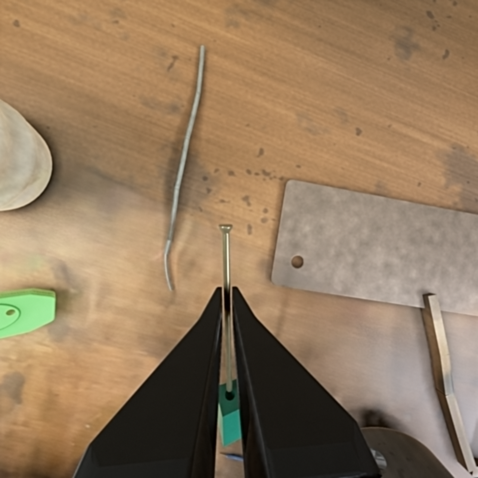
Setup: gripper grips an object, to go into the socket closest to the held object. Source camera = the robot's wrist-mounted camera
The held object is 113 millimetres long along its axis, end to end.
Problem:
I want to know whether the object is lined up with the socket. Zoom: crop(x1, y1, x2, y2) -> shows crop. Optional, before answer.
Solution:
crop(190, 330, 290, 430)
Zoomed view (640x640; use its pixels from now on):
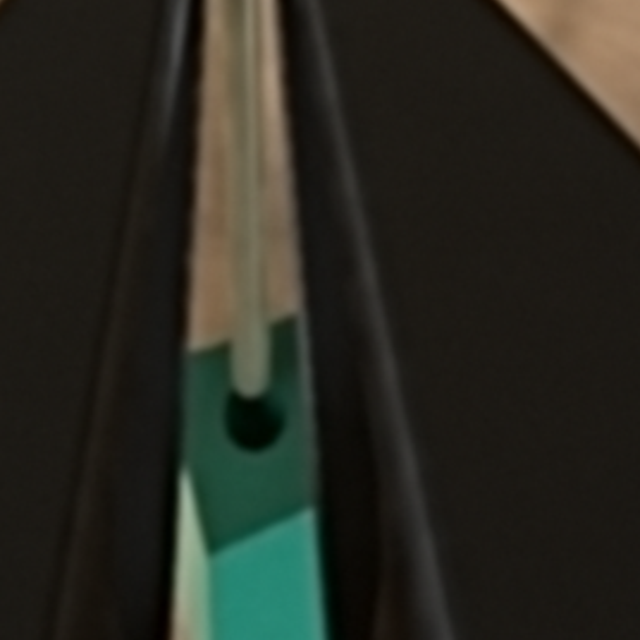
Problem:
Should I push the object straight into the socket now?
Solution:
Not yet. Swing the object's rear end 2 degrees nearer to the camera, pivoting on its leading end. Shift the object 1.7 mm nearer to the camera. Then slide it straight in.
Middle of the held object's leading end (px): [251, 379]
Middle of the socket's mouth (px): [255, 413]
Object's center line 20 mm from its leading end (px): [247, 228]
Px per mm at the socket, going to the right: 9.5
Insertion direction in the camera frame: [0.00, 0.96, 0.28]
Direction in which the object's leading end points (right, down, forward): [0.01, 0.97, 0.23]
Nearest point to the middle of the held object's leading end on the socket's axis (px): [255, 396]
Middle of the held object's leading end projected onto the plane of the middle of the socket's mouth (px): [251, 396]
